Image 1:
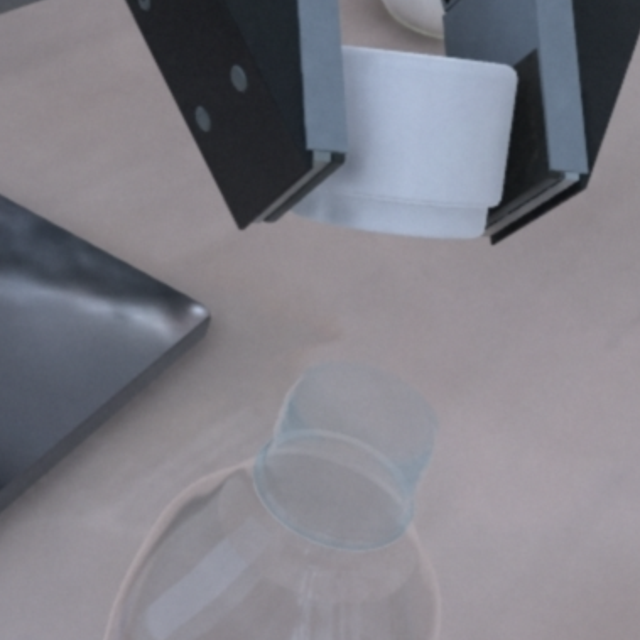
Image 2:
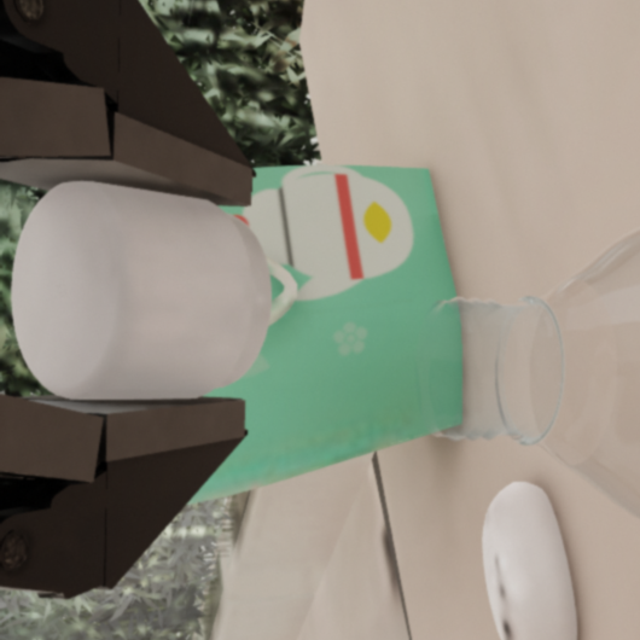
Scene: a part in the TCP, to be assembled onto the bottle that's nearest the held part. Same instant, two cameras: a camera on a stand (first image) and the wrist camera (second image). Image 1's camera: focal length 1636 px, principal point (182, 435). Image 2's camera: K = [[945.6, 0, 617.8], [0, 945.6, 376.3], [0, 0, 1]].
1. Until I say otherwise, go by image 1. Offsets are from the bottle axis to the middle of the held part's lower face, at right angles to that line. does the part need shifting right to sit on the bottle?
yes
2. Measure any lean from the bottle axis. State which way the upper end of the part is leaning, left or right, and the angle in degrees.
Left, 14 degrees
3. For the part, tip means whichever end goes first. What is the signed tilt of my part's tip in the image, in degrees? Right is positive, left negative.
14°
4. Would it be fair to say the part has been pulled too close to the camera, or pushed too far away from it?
pulled
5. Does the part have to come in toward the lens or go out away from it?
out
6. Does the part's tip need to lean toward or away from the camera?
It needs to lean away from the camera.
